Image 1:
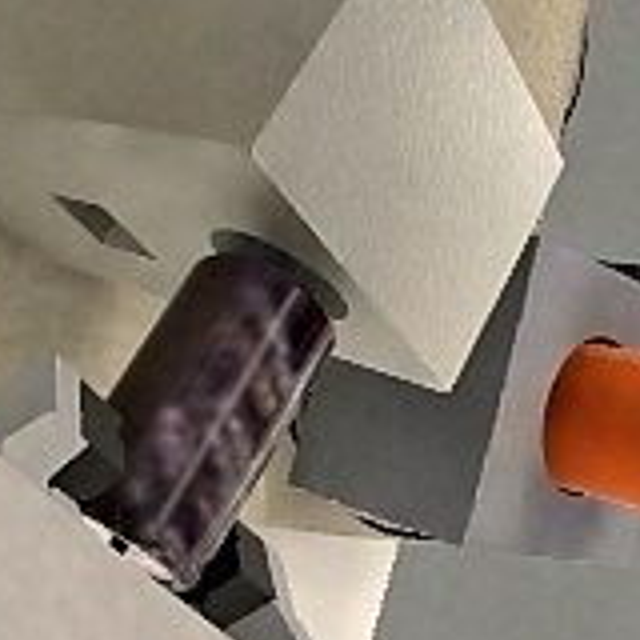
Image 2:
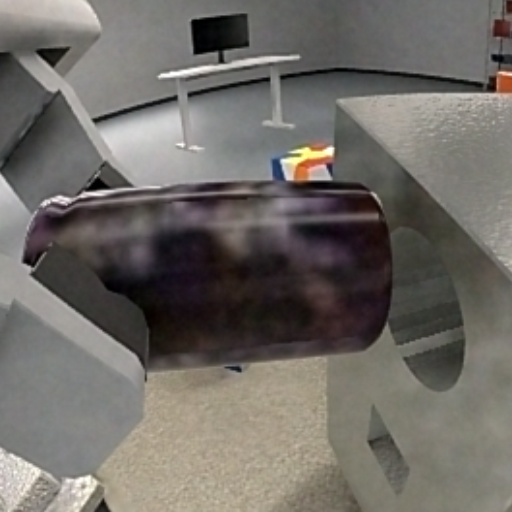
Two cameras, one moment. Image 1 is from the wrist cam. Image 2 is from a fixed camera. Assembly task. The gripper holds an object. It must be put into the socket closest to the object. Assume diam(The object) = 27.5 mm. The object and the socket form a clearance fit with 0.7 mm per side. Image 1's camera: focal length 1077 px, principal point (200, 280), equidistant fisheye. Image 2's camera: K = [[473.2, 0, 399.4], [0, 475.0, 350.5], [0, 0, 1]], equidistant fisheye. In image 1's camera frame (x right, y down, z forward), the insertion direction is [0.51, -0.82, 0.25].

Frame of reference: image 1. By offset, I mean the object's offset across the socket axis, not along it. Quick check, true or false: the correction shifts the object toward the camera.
False

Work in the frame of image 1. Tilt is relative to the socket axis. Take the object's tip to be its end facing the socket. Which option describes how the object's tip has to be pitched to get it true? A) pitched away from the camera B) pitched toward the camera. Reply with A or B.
B

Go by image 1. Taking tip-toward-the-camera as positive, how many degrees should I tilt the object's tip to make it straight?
11 degrees

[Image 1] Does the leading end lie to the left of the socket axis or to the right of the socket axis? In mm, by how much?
right, 1 mm

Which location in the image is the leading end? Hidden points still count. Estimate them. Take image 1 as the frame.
(267, 300)

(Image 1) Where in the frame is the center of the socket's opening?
(278, 275)

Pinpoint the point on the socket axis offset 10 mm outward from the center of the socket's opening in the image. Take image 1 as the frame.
(250, 322)

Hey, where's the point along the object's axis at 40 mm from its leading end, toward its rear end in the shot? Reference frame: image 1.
(146, 497)

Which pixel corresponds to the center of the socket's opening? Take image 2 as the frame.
(416, 311)

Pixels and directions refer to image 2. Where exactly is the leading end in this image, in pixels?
(363, 266)

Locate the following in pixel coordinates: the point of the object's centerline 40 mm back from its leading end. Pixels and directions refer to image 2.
(110, 283)

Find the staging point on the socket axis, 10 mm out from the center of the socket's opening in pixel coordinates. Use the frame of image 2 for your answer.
(363, 326)

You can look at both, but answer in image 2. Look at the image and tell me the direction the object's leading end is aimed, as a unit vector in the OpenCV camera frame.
[0.92, -0.09, 0.39]

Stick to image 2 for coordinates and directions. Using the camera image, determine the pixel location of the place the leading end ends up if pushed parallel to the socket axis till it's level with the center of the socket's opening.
(404, 257)

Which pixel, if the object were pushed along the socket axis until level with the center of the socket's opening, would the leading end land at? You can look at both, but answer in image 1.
(289, 264)
